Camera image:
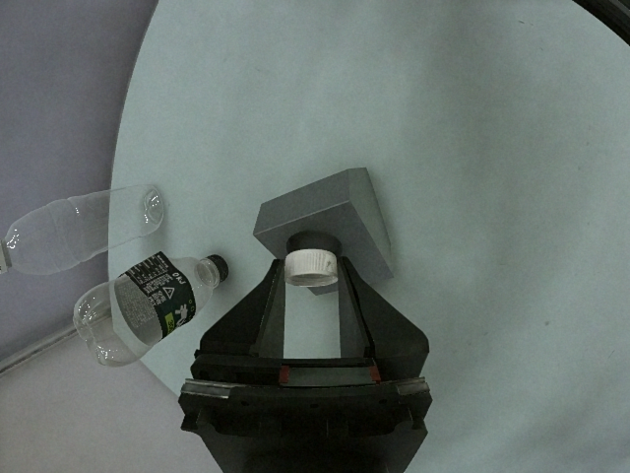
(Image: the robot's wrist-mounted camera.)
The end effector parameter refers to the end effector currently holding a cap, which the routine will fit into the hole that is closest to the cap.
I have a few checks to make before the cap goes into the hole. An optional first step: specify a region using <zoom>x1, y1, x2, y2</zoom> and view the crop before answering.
<zoom>250, 190, 370, 310</zoom>
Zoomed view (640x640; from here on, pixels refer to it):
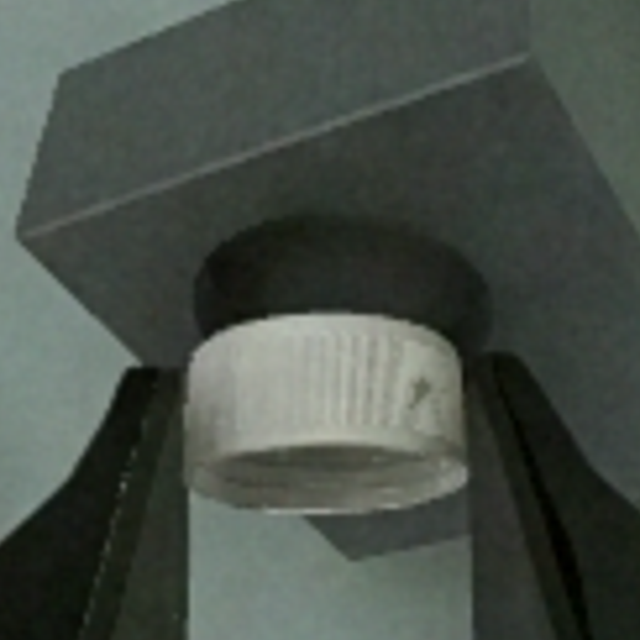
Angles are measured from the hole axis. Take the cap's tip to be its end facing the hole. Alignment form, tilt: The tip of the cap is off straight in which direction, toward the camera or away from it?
The tip is off straight by 18° toward the camera.
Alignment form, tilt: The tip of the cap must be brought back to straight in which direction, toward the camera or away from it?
The tip must be brought back 18° away from the camera.
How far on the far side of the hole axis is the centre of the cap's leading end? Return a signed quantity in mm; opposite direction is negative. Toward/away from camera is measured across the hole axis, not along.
0
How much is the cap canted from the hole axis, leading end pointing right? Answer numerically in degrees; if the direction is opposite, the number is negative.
-6
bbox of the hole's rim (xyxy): [191, 213, 493, 402]
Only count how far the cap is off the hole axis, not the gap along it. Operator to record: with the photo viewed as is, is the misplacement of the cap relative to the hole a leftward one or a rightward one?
Leftward
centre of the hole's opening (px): (342, 315)
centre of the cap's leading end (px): (323, 356)
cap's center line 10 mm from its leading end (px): (325, 445)
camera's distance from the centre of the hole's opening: 16.5 cm
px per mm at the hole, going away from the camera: 5.6
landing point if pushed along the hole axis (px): (327, 313)
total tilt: 19°
